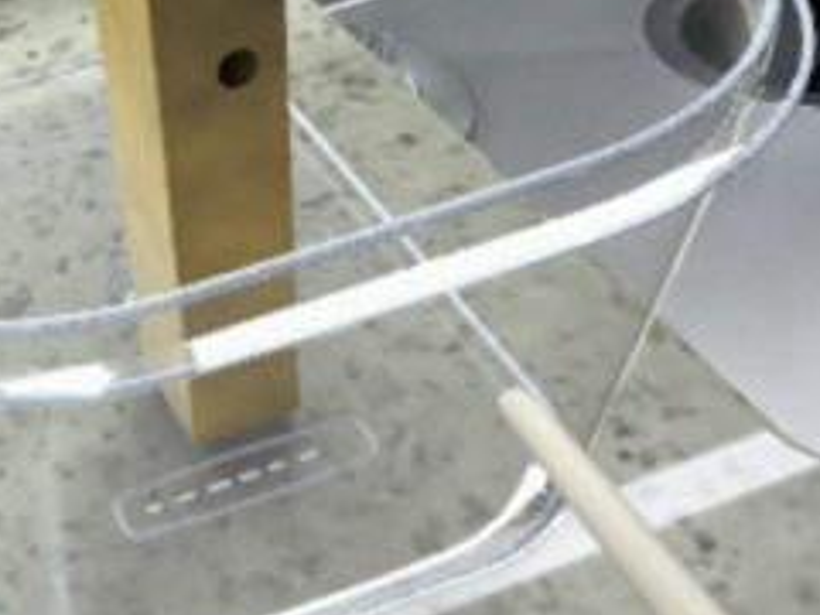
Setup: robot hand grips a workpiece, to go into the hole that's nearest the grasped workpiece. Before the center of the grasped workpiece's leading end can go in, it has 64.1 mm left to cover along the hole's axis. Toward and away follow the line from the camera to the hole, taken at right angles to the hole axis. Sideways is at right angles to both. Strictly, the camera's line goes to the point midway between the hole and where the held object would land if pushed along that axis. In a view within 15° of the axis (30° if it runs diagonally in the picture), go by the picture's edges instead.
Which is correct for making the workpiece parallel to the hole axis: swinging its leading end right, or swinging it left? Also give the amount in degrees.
3° left

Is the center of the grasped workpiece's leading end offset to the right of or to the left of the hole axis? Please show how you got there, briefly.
Leading end at (508, 394), hole at (237, 68)
Gap along the axis ≈ 64.1 mm
Pushed straight in, it lands at (218, 75)
Its miss has a component of 18.7 px left
Scale that way ≈ 8.07 px/mm
Offset = 18.7 / 8.07 = 2.3 mm
=> Left
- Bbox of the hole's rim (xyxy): [217, 48, 258, 88]
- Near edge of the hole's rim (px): (225, 55)
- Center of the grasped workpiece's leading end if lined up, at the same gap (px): (534, 384)
